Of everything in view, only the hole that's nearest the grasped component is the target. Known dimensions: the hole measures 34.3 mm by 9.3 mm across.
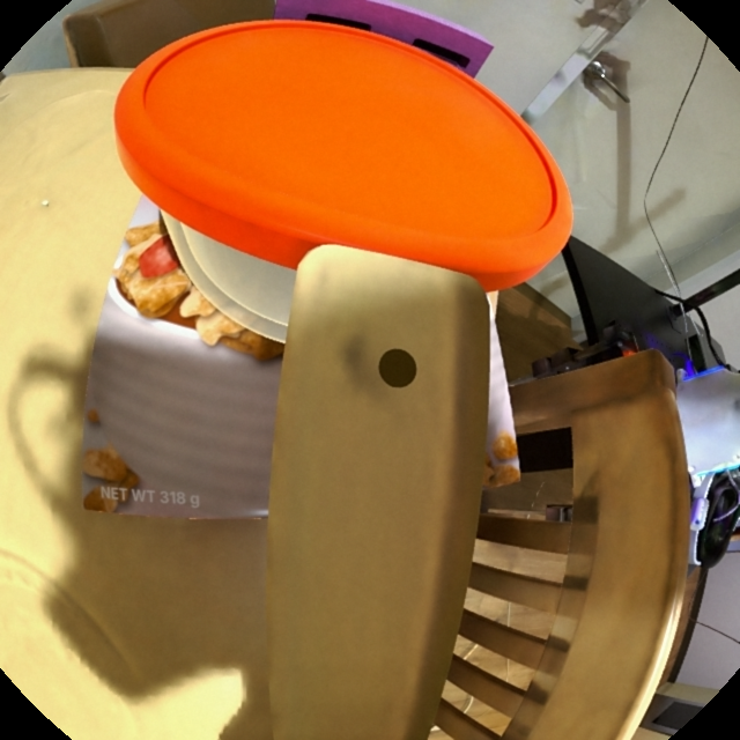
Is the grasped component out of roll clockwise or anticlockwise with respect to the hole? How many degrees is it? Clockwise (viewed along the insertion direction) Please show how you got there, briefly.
Across its leading end, its midline runs from [308, 250] to [478, 287]
Matched to the hole, that would run from [309, 247] to [475, 289]
So it's rolled about 4° anticlockwise
So: Anticlockwise, 4°

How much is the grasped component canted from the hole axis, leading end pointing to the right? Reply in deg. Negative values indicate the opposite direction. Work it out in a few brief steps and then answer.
Leading end at [399, 267]
50 mm back along its center line: [373, 597]
If it were straight, that would be at [422, 603]
The difference has a component of 48.1 px to the left
At about 7.28 px/mm, that's 48.1 / 7.28 = 6.6 mm
Its rear end leans asin(6.6 / 50) = 8° that way, so its leading end points to the right
So: 8

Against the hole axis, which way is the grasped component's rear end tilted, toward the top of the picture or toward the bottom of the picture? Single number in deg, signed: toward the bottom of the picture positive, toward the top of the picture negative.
3

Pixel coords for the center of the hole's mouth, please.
[337, 25]

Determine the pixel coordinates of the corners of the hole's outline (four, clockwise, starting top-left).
[307, 12], [372, 24], [367, 38], [303, 27]

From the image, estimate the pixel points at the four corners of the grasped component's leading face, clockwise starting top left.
[310, 240], [486, 280], [470, 294], [307, 260]

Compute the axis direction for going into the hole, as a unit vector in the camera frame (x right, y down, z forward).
[-0.05, -0.95, 0.29]

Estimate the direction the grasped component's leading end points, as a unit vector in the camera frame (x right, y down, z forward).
[0.09, -0.97, 0.25]

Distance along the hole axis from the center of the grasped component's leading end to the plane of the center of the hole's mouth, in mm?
Can't tell exactly when looking along the axis: probably 161 to 183 mm. A side view would help.

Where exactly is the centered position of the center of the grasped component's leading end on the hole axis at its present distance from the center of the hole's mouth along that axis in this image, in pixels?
[317, 270]

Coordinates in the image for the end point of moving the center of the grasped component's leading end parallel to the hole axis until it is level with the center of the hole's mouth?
[363, 24]
